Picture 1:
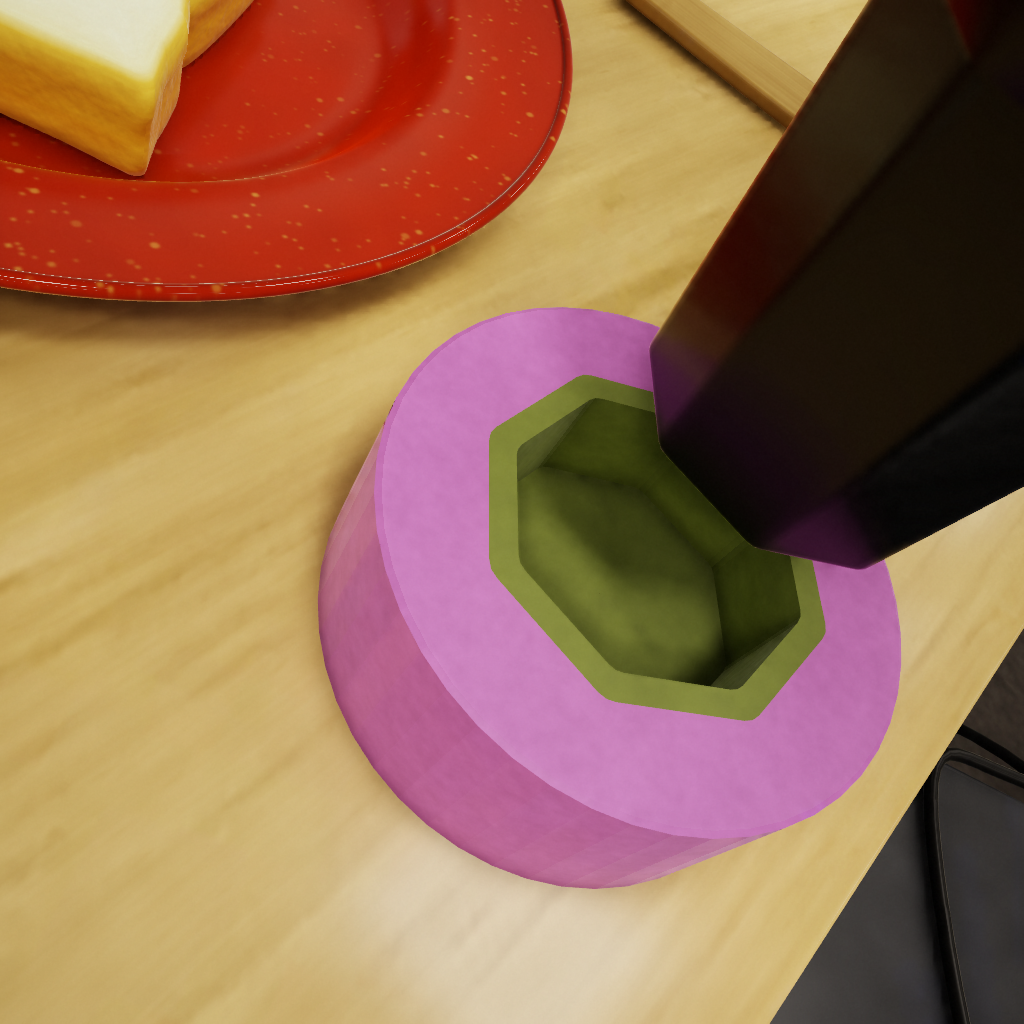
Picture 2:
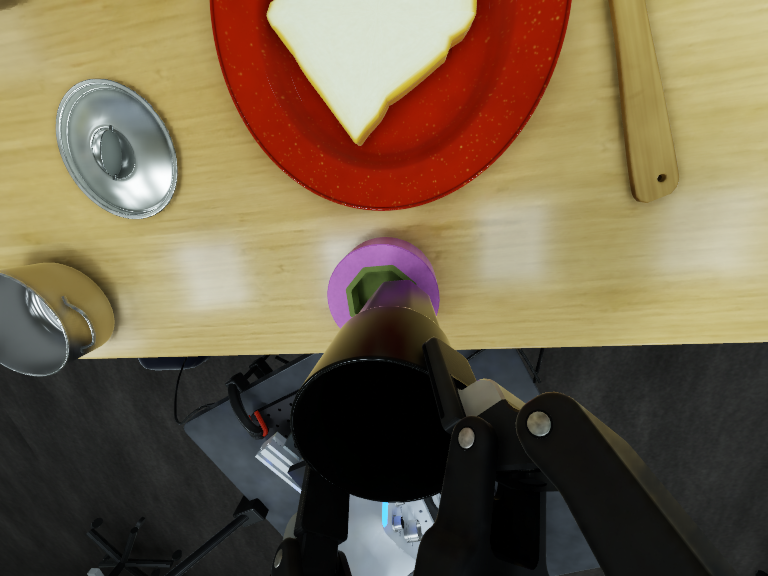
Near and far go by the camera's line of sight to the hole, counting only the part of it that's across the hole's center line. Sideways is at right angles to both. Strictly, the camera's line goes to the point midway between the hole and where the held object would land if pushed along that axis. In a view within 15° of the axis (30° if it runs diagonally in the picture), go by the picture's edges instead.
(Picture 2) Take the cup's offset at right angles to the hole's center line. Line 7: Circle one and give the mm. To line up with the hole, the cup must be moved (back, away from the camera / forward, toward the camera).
Back, away from the camera, 4.2 mm
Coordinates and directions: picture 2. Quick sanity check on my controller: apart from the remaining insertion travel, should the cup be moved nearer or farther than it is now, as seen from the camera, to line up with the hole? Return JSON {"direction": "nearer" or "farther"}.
{"direction": "farther"}
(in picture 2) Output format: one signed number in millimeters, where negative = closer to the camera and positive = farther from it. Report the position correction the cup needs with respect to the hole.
4.2
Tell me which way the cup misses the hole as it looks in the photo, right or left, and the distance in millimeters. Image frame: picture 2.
Right, 16.4 millimeters
